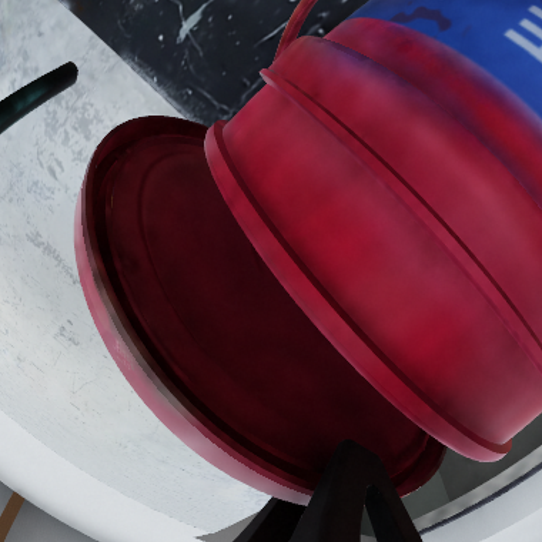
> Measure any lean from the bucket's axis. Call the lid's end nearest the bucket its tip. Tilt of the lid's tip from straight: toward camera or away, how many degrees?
Toward, 6°
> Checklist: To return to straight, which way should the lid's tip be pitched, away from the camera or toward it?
The tip should be pitched 6° away from the camera.
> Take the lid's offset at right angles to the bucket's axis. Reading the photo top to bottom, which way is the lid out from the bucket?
Toward the top
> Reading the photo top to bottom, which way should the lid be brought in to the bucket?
Toward the bottom
